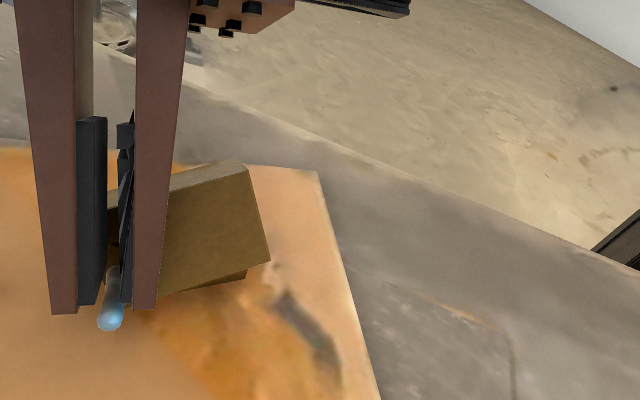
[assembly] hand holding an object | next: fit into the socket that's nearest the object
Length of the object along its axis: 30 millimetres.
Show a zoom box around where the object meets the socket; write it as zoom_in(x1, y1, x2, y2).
zoom_in(60, 220, 210, 370)
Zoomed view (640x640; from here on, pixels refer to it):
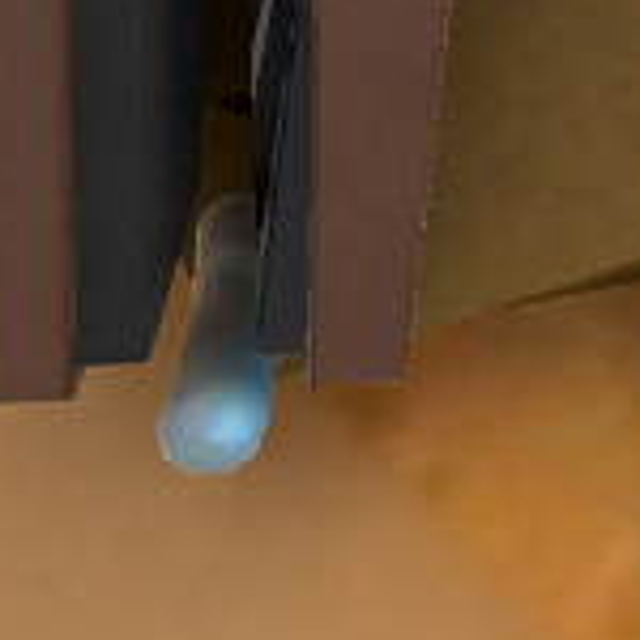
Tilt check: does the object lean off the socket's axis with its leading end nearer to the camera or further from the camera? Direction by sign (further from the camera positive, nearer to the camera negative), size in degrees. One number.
+4
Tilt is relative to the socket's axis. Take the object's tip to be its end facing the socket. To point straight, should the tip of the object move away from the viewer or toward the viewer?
toward
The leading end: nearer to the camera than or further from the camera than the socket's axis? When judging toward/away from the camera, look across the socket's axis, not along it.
further
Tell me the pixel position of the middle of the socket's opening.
(244, 137)
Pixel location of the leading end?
(241, 222)
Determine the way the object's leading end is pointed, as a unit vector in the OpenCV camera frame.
[-0.37, -0.19, 0.91]
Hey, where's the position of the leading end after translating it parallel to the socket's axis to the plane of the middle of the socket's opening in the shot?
(242, 215)
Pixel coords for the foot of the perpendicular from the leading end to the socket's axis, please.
(243, 143)
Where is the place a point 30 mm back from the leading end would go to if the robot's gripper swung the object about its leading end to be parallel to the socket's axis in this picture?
(195, 484)
